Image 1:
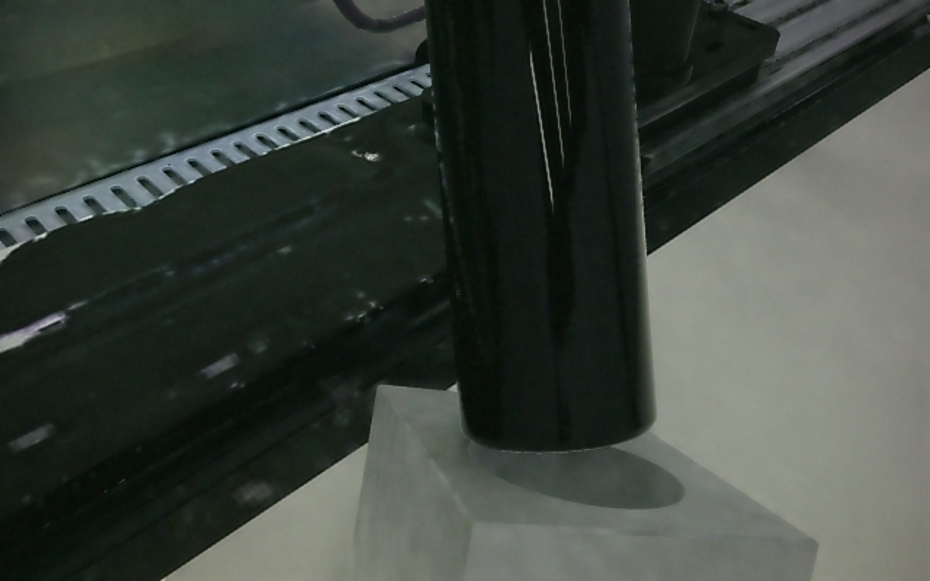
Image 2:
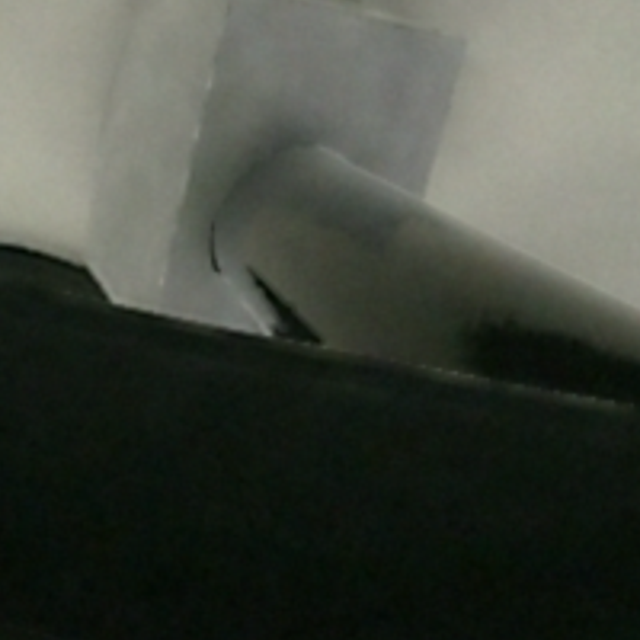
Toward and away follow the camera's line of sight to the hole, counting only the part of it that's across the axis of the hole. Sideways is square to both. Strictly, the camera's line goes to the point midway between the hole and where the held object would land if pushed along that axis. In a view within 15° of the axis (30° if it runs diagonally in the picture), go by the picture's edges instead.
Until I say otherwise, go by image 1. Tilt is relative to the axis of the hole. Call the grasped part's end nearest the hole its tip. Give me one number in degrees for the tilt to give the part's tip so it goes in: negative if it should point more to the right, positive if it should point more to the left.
+15°

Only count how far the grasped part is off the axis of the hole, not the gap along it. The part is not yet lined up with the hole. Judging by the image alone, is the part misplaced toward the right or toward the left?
Toward the left
